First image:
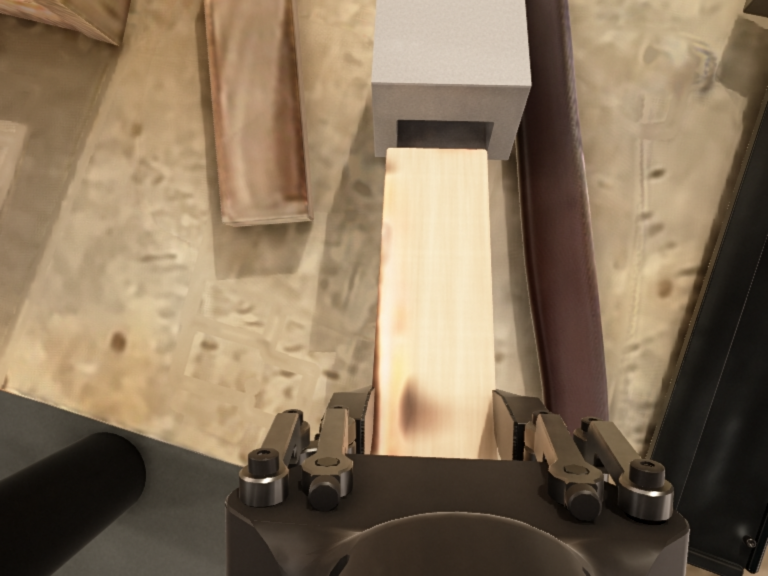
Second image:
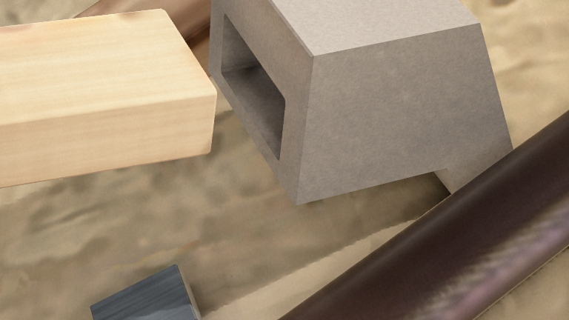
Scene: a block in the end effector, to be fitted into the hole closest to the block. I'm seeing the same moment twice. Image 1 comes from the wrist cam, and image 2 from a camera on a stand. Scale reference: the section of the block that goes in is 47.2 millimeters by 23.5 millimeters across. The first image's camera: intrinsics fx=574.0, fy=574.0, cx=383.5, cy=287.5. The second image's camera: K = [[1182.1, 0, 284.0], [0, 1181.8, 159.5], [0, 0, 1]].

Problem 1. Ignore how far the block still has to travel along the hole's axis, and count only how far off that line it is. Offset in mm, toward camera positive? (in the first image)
4 mm

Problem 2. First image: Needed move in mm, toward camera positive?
-4 mm

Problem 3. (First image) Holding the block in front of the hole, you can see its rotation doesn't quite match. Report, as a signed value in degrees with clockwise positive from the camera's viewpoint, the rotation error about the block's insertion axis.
-2 degrees

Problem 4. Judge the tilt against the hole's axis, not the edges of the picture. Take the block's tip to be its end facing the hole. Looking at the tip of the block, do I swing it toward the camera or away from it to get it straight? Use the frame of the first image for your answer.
Toward

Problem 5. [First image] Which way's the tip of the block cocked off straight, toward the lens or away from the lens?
Away

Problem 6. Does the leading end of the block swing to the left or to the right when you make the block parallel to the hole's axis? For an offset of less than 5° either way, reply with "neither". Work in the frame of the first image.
neither

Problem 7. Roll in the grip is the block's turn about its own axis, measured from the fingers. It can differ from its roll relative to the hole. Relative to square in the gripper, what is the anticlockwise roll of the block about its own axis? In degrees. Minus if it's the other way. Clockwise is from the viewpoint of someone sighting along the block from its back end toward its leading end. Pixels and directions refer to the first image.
0
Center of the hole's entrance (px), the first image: (443,136)
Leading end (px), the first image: (435,163)
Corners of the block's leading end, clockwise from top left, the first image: (386,146), (487,148), (481,179), (388,177)
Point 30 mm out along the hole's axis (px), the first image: (443,186)
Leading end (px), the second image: (187,79)
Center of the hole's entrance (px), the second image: (251,85)
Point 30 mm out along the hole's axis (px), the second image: (160,104)
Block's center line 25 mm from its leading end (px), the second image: (108,89)
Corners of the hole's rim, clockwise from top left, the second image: (224,11), (285,100), (279,162), (220,72)
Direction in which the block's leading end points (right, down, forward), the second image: [0.91, -0.16, 0.39]
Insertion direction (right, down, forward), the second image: [0.91, -0.21, 0.36]
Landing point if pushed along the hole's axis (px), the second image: (246,67)
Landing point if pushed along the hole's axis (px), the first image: (435,130)
